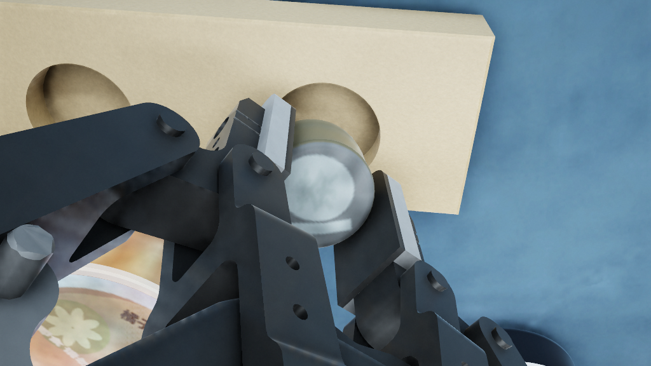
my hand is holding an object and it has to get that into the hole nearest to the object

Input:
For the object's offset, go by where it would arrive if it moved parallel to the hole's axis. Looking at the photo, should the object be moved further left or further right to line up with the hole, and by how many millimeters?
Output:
Further right, 2.2 mm
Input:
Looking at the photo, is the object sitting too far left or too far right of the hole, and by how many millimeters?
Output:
Too far left, 2.2 mm
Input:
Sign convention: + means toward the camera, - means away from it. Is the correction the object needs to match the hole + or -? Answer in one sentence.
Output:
The correction is +.
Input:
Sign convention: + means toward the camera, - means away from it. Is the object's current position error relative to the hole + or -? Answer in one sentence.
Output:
The error is -.
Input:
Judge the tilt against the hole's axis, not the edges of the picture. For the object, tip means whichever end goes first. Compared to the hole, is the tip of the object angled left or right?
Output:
Left.
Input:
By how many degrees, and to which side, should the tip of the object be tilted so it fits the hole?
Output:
12° to the right
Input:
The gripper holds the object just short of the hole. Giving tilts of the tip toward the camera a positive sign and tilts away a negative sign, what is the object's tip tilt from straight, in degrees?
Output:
-12°
